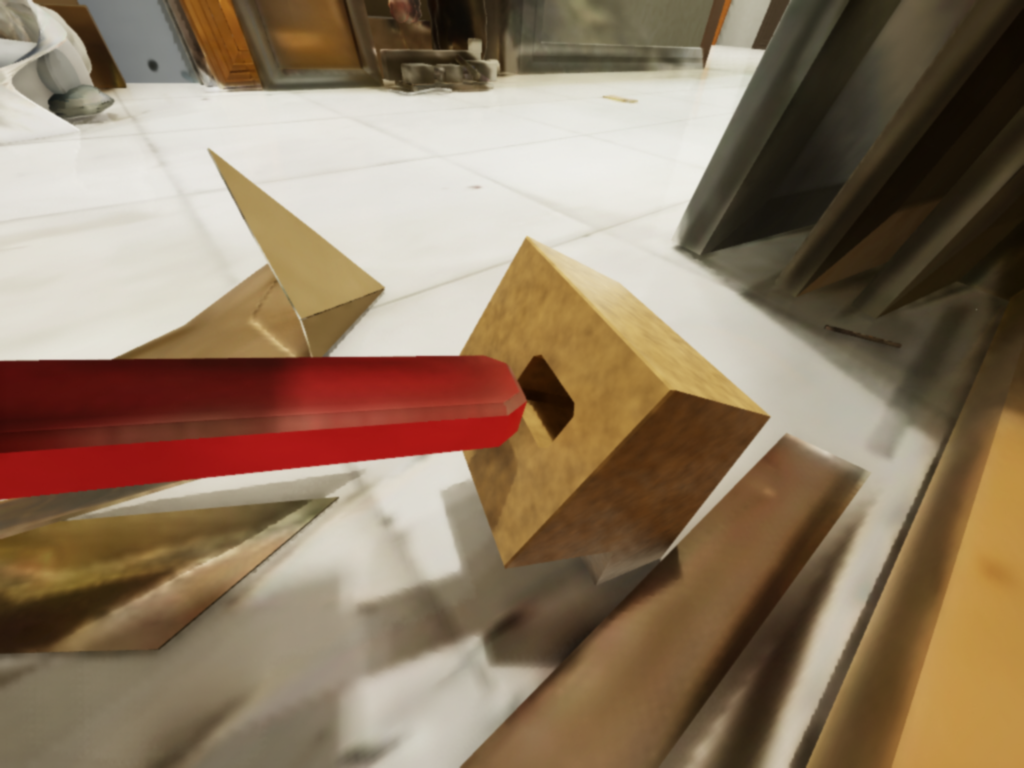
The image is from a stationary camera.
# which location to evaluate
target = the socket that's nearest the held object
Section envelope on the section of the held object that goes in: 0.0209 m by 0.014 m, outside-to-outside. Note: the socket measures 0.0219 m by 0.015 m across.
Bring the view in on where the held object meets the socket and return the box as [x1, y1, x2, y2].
[90, 130, 710, 750]
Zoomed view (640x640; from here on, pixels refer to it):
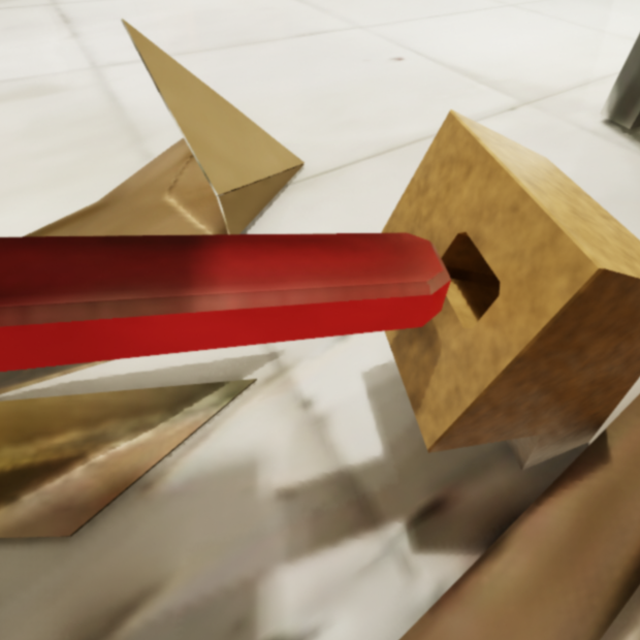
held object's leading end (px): [437, 277]
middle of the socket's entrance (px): [464, 278]
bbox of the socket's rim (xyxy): [432, 226, 504, 334]
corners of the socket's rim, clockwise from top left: [462, 226], [504, 288], [467, 334], [432, 270]
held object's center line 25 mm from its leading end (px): [329, 282]
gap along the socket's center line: 5.8 mm
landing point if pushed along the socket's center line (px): [456, 280]
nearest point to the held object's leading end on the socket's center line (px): [446, 275]
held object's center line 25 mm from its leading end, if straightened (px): [339, 260]
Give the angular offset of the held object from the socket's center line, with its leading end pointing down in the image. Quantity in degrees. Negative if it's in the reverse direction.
-11.7
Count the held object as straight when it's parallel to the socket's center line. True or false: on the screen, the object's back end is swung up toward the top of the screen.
False
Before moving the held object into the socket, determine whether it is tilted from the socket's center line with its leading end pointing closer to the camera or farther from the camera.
closer
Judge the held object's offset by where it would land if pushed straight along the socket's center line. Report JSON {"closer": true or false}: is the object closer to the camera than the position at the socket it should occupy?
{"closer": false}
